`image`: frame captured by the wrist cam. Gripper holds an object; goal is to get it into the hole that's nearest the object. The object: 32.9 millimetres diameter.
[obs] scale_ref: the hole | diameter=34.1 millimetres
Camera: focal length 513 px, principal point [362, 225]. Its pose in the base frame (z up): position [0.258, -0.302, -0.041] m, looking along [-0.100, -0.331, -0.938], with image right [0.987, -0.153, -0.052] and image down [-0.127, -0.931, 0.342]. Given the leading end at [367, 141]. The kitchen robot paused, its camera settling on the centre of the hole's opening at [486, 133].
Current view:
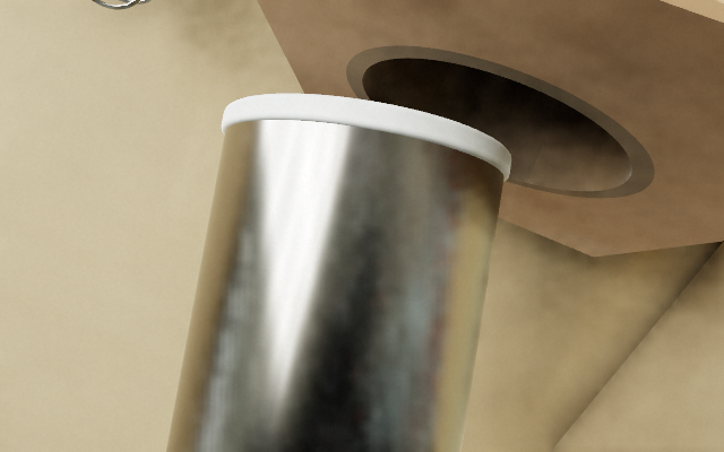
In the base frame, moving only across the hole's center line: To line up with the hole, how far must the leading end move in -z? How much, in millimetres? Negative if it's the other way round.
2.2
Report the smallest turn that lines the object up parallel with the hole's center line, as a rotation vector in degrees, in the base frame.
[-2, -5, -13]
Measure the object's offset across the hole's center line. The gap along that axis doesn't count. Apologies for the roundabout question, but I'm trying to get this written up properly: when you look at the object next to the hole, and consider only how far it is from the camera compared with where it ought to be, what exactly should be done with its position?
Move it farther from the camera
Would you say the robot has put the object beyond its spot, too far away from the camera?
No
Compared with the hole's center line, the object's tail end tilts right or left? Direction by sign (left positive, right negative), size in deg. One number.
-14.3
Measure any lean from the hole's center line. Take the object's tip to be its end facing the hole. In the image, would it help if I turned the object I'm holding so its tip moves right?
Yes
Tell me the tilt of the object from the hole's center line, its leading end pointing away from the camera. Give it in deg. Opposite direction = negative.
-1.2
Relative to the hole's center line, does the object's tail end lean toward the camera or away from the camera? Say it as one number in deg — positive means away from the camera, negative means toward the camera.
1.2
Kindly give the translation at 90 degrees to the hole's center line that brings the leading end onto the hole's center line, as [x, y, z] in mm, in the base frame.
[10.6, -8.2, -2.2]
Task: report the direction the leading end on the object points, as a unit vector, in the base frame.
[0.28, 0.87, -0.40]
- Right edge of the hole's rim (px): [614, 187]
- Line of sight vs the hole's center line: 71.6 degrees
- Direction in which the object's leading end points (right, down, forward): [0.16, -0.98, 0.06]
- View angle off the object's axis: 77.4 degrees
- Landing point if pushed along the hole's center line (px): [394, 81]
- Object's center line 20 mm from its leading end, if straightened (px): [297, 298]
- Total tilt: 14.3 degrees
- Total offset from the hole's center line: 13.6 mm
